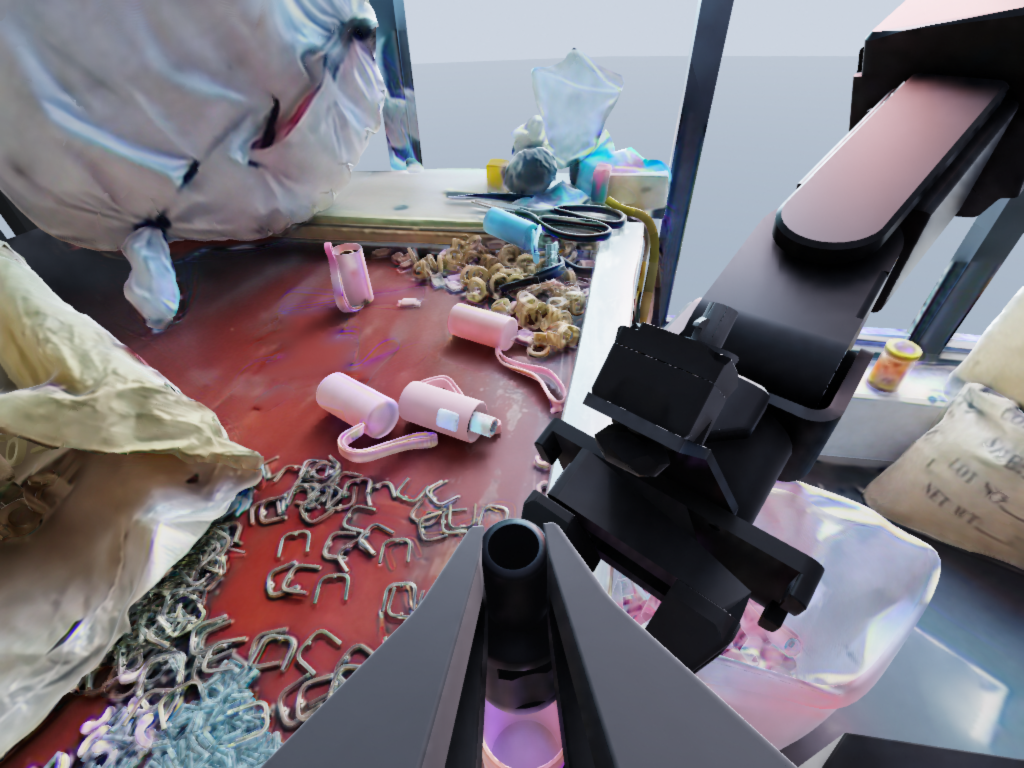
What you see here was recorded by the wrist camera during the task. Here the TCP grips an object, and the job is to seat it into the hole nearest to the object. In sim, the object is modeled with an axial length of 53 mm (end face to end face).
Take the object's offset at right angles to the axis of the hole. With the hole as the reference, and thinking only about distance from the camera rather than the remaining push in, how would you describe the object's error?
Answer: Further from the camera than the target

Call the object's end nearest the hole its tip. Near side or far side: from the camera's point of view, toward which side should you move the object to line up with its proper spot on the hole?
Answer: Near side
